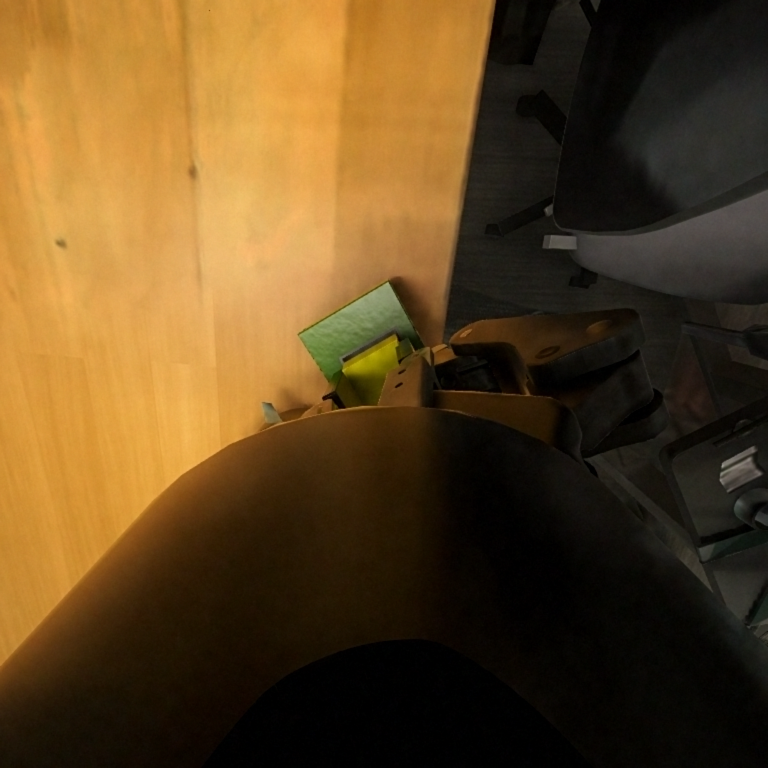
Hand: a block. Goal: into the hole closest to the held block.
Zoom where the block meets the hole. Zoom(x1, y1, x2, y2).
zoom(330, 310, 470, 450)
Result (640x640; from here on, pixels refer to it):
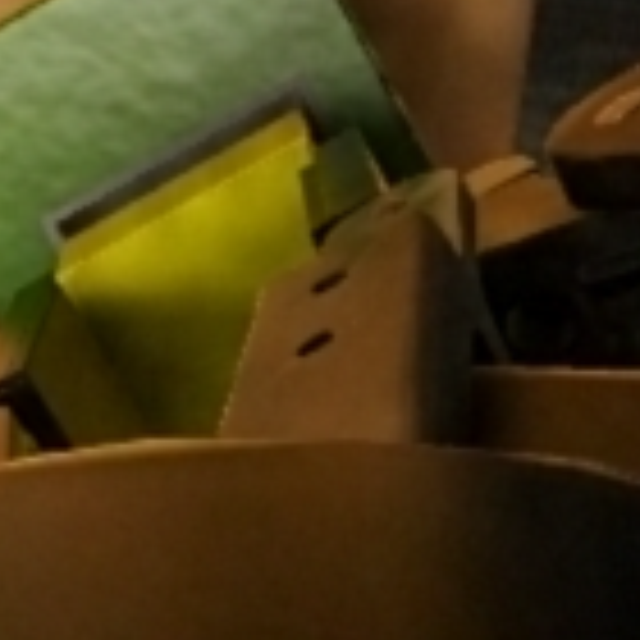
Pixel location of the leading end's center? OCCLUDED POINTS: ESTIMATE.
(232, 278)
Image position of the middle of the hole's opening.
(232, 269)
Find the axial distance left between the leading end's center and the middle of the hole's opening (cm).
0.57 cm
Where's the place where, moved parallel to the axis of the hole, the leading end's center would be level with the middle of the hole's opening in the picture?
(233, 264)
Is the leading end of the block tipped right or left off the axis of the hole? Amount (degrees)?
left, 2 degrees
